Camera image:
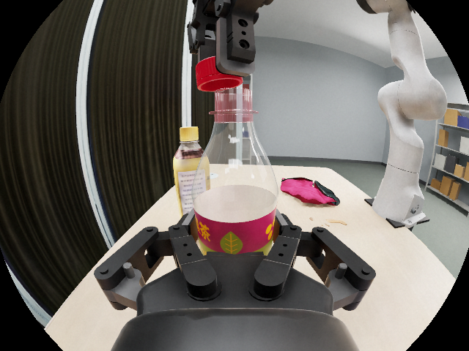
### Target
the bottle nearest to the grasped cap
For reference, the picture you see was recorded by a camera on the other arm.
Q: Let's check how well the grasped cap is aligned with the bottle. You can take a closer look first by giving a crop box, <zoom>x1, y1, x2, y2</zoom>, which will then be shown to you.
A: <zoom>150, 10, 270, 130</zoom>
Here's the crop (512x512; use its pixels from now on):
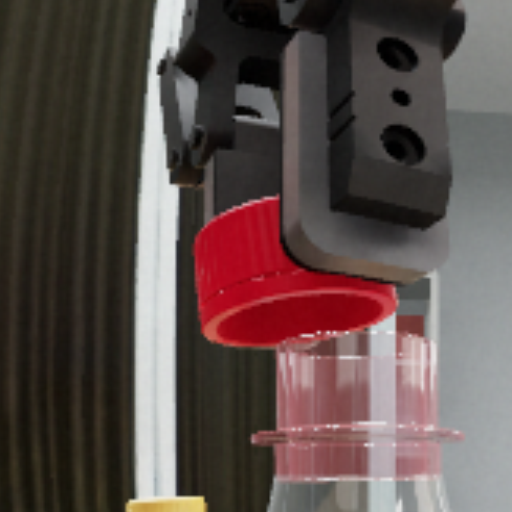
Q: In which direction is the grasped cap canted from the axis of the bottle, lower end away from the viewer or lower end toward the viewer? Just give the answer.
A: toward
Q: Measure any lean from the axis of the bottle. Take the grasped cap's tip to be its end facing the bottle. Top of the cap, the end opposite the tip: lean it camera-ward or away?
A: Camera-ward
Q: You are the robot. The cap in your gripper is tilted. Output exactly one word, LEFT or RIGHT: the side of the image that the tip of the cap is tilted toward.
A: RIGHT
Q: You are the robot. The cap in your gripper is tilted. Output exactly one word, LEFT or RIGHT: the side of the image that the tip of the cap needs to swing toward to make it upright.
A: LEFT
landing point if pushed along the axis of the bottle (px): [299, 340]
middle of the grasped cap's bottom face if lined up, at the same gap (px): [356, 325]
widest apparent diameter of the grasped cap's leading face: 198 px
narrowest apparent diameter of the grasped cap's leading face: 52 px
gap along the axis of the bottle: 3.2 mm
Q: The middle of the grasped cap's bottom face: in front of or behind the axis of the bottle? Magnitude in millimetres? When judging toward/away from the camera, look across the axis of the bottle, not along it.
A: Hard to tell from this view: probably between 6.0 mm in front and 6.0 mm behind. A closer look or another angle would help.
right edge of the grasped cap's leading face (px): [397, 309]
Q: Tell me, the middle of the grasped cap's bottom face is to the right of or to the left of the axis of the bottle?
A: left
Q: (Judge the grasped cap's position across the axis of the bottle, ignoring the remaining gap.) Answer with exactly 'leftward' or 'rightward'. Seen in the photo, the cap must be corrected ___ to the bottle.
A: rightward
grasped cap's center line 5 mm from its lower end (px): [295, 290]
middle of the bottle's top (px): [356, 344]
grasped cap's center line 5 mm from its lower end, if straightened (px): [300, 289]
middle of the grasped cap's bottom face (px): [300, 320]
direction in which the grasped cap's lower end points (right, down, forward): [0.13, 0.96, 0.26]
